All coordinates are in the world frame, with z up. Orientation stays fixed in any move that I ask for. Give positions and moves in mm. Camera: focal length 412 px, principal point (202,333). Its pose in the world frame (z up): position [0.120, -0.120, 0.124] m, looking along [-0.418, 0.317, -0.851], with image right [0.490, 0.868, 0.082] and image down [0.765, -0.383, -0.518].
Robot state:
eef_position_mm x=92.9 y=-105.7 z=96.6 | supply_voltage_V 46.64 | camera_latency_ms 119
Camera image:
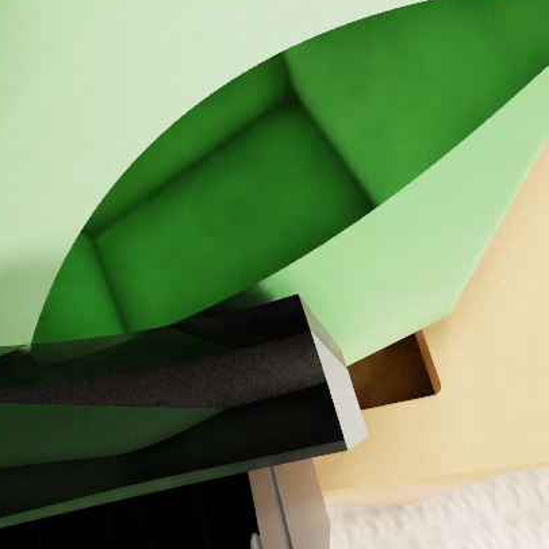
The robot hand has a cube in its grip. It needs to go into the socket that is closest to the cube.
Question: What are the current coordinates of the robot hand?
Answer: x=92.9 y=-105.7 z=96.6
